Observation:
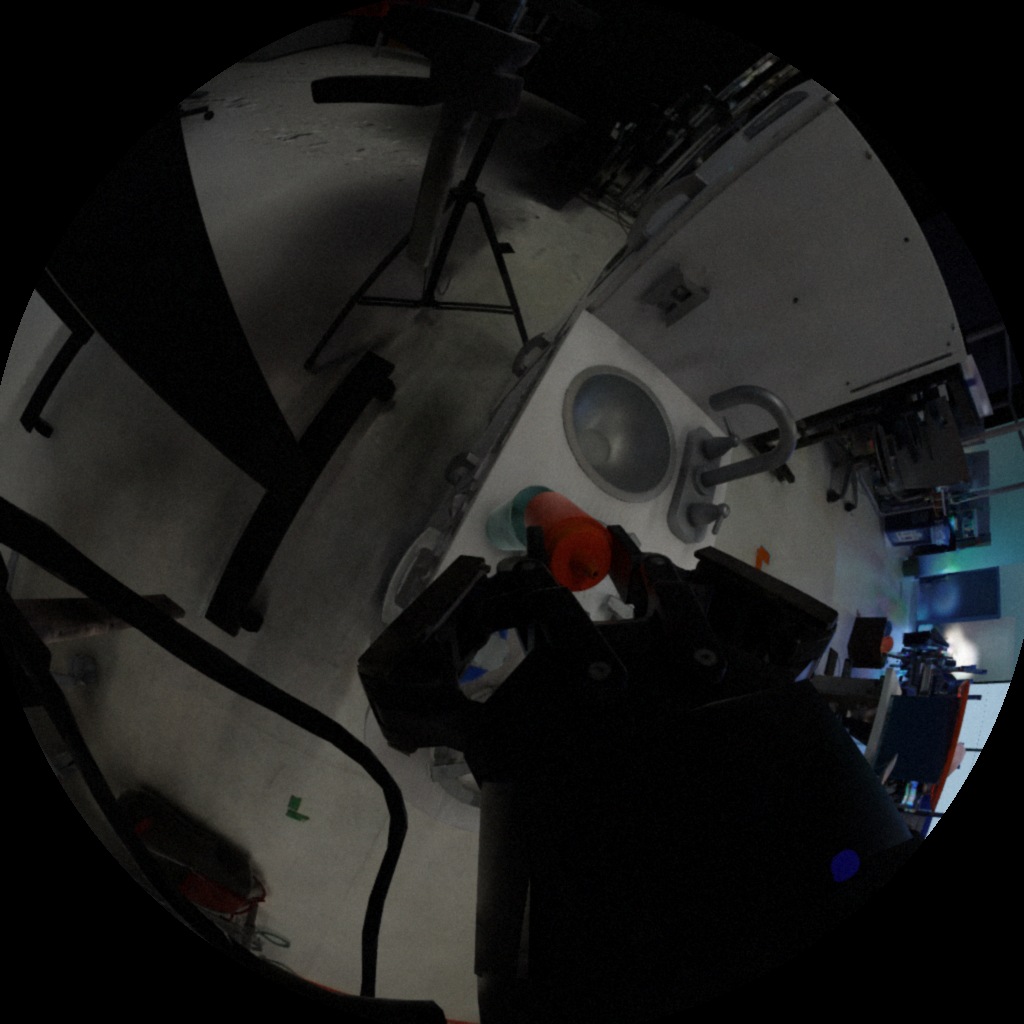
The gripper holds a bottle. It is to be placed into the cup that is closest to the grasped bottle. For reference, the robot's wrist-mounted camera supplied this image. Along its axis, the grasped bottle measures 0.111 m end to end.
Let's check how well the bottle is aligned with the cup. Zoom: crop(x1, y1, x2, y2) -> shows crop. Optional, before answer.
crop(460, 390, 700, 630)
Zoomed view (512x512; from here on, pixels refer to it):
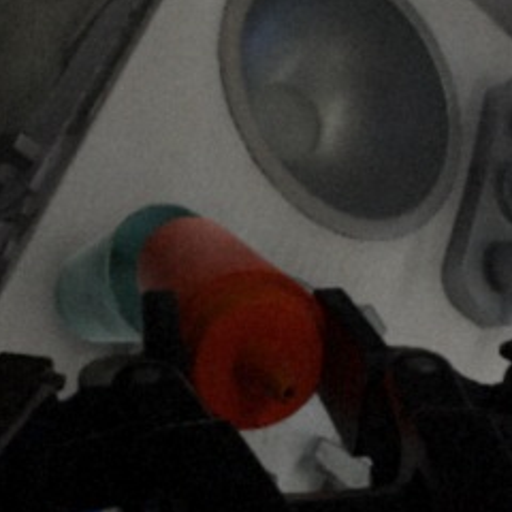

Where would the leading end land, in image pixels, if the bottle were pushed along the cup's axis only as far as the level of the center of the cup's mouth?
(167, 277)

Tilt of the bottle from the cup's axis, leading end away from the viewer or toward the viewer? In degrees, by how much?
Away, 24°

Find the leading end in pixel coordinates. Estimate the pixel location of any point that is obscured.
(190, 270)

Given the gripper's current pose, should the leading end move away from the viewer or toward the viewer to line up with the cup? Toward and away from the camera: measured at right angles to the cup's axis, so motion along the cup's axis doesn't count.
Away

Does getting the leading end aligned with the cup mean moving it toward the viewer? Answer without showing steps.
No

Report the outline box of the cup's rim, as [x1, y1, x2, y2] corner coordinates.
[109, 207, 228, 339]

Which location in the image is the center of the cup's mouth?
(171, 272)

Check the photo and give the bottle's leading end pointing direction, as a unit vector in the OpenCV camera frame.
[-0.06, -0.19, 0.98]

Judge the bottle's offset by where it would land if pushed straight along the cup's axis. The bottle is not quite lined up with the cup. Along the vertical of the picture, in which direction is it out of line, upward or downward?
Downward

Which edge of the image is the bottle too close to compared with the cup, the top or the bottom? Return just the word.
bottom

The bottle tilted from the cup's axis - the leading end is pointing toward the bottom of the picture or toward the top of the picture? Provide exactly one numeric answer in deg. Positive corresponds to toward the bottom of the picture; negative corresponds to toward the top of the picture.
-14

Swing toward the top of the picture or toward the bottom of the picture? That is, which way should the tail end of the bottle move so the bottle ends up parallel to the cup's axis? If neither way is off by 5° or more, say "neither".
Up

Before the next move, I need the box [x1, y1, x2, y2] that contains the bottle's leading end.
[135, 216, 243, 322]

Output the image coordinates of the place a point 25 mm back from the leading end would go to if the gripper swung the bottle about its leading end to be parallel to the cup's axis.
(231, 258)

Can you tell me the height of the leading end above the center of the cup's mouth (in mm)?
16.3 mm
